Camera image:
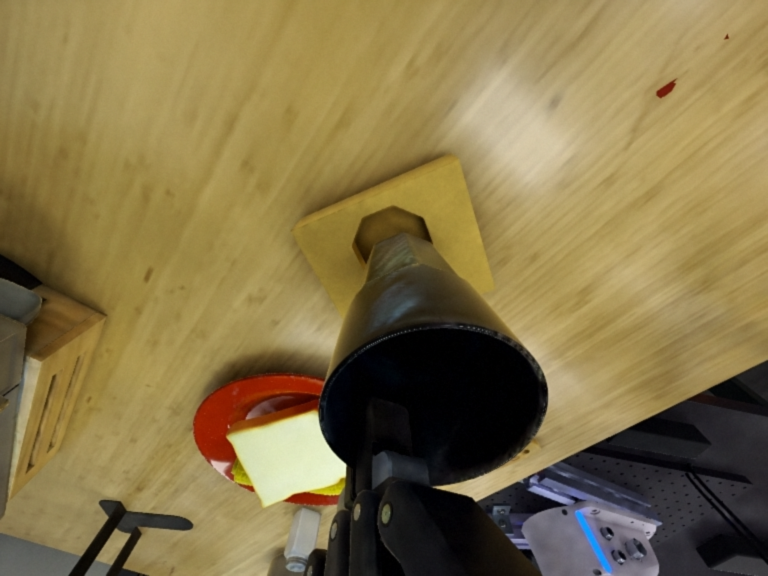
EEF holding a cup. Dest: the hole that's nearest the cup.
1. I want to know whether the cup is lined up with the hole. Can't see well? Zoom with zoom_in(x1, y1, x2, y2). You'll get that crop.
zoom_in(250, 170, 610, 530)
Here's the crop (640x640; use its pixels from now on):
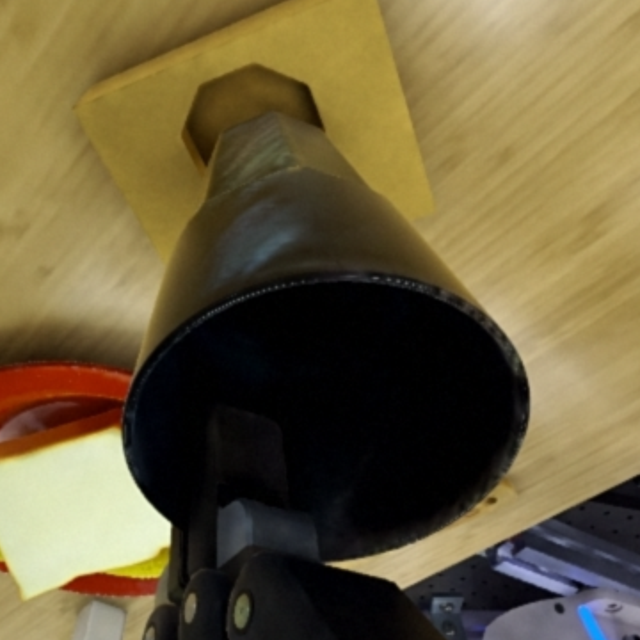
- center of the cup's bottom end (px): (270, 174)
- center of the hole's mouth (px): (253, 135)
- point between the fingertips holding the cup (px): (230, 429)
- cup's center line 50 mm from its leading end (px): (282, 234)
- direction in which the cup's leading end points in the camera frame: [-0.02, -0.45, 0.89]
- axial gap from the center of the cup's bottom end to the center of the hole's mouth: 6.9 mm
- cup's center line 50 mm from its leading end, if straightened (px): (273, 242)
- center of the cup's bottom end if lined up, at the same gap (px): (253, 142)
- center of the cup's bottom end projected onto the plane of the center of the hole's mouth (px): (270, 167)
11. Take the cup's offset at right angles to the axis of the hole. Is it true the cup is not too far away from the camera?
No
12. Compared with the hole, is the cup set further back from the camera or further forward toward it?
Further back
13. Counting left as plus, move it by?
6.9 mm
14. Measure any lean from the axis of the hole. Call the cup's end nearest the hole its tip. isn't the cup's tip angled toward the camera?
no
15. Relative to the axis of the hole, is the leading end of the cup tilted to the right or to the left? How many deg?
left, 4 degrees
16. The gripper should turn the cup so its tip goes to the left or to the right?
So the tip goes to the right.
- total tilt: 5 degrees
